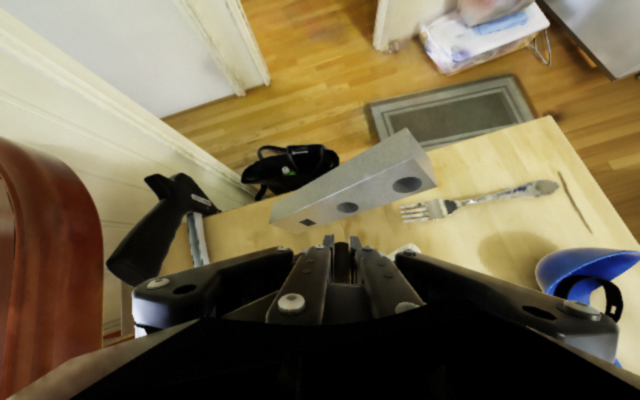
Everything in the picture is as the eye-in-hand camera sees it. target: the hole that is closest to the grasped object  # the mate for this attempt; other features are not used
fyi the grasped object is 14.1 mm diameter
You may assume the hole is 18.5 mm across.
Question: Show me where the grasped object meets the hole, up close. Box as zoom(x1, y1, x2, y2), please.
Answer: zoom(260, 170, 400, 310)
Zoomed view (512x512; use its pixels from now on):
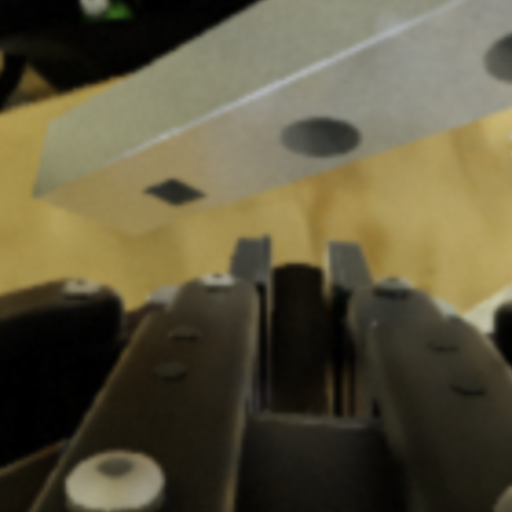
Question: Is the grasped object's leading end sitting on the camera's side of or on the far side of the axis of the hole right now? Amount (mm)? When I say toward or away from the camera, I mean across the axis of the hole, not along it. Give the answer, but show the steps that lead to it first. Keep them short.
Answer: Leading end at (298, 277), hole at (319, 138)
Gap along the axis ≈ 31.6 mm
Pushed straight in, it lands at (300, 143)
Its miss has a component of 5.4 px away from the camera
Scale that way ≈ 2.08 px/mm
Offset = 5.4 / 2.08 = 2.6 mm
Answer: far side, 2.6 mm
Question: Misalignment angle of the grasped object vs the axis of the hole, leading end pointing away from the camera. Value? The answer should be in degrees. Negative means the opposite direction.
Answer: +12
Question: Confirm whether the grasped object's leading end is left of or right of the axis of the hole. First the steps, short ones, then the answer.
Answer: Leading end at (298, 277), hole at (319, 138)
Gap along the axis ≈ 31.6 mm
Pushed straight in, it lands at (300, 143)
Its miss has a component of 19.0 px left
Scale that way ≈ 4.41 px/mm
Offset = 19.0 / 4.41 = 4.3 mm
Answer: left
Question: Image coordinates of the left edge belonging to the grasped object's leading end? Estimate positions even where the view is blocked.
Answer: (264, 276)
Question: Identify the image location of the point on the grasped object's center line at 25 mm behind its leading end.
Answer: (296, 397)
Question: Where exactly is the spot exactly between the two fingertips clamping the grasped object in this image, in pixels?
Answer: (297, 292)
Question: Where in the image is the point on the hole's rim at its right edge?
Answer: (361, 139)
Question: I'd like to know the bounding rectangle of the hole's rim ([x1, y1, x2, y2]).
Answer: [279, 117, 361, 157]
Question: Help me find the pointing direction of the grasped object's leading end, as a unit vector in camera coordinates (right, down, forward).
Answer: [0.08, -0.73, 0.68]
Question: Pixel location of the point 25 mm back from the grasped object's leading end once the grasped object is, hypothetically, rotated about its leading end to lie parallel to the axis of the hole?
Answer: (295, 405)
